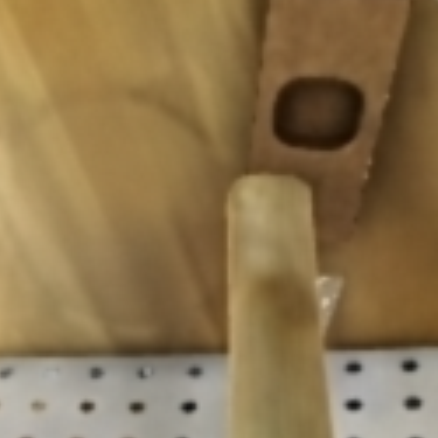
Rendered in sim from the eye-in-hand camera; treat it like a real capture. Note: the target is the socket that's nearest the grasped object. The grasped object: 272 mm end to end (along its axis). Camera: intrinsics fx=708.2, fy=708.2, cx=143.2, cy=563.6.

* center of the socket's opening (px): (317, 114)
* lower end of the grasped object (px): (268, 199)
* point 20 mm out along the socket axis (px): (316, 141)
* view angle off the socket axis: 21 degrees
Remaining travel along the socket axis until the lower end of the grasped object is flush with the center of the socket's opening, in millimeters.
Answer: Unclear at this size: about 18 to 48 mm. A closer look would help.
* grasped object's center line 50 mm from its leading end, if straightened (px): (257, 284)
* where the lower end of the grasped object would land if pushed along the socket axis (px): (273, 155)
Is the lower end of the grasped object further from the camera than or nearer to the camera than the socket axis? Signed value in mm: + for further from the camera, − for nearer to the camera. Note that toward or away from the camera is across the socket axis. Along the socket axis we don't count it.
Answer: 13
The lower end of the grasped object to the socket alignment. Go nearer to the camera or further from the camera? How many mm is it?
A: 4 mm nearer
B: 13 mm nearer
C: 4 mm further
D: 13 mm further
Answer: B
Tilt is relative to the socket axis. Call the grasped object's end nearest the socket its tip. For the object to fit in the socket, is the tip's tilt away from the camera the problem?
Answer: No
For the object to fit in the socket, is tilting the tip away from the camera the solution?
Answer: Yes
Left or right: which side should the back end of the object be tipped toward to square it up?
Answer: Left
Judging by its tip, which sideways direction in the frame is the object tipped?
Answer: Left
